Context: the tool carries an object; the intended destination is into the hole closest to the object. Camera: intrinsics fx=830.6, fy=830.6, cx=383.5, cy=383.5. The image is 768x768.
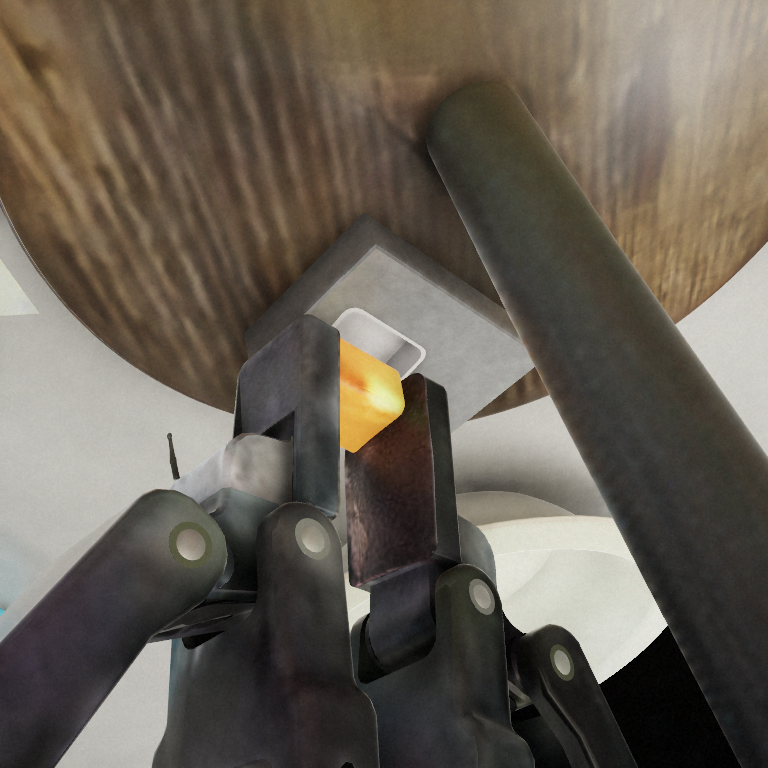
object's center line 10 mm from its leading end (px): [347, 410]
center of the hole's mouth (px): [366, 358]
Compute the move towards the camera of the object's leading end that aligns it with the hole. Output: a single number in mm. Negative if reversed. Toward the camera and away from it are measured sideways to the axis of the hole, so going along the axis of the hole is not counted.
-11.5
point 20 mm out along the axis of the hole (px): [388, 429]
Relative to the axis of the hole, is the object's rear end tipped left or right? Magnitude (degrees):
left, 3 deg
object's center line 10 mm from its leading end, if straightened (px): [350, 409]
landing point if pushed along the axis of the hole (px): [327, 328]
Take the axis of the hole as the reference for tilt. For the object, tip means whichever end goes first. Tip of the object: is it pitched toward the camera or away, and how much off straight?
Toward, 2°
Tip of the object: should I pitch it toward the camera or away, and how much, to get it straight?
Away, 2°
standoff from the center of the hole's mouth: 11.9 mm
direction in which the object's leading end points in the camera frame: [-0.19, -0.75, 0.63]
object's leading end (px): [339, 370]
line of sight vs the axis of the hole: 47 deg
